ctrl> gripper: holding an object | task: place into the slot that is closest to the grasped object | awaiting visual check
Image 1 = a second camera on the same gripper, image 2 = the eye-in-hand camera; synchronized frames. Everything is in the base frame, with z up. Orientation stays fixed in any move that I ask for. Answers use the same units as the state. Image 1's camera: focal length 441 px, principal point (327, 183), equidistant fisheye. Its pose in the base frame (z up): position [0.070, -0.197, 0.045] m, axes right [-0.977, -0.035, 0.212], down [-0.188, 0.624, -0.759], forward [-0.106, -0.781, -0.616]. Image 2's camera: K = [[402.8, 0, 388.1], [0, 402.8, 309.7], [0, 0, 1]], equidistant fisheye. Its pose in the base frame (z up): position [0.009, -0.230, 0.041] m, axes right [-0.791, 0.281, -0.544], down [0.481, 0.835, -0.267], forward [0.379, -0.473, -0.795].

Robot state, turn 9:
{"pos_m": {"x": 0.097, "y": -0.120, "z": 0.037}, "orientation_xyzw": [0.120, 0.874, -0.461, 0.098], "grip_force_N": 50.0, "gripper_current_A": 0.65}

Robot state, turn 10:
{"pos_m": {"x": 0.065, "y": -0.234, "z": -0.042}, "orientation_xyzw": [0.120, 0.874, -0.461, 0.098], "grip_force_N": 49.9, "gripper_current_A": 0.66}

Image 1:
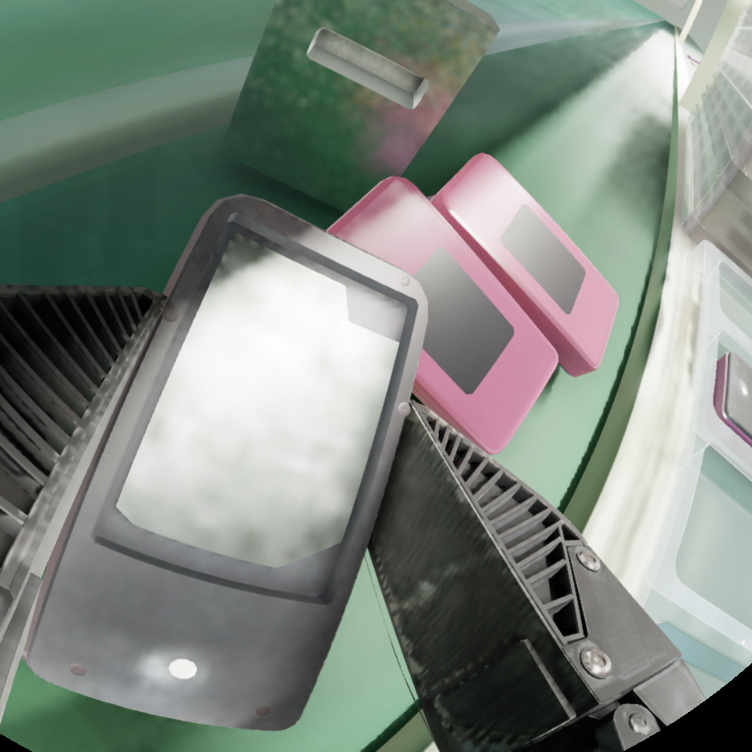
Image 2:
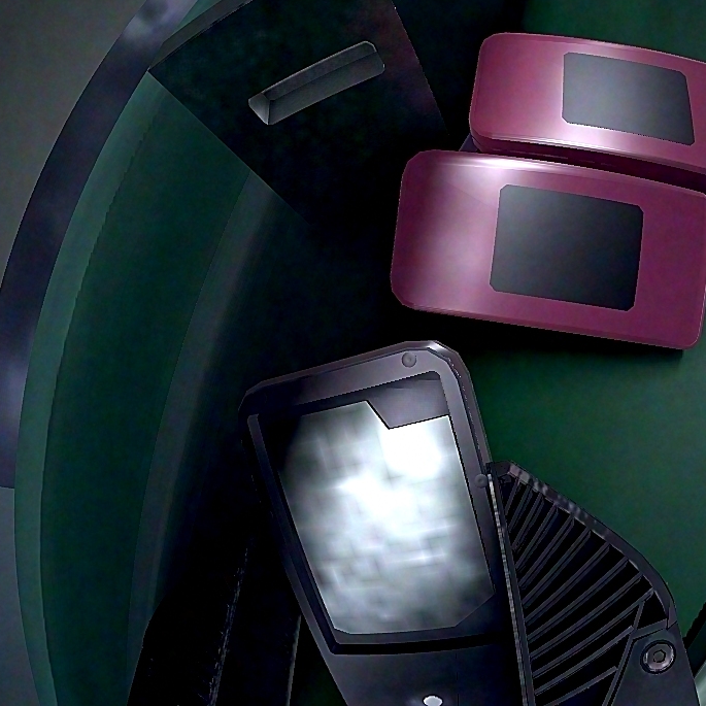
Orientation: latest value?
[0.120, 0.874, -0.461, 0.098]

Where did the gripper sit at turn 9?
{"x": 0.097, "y": -0.120, "z": 0.037}
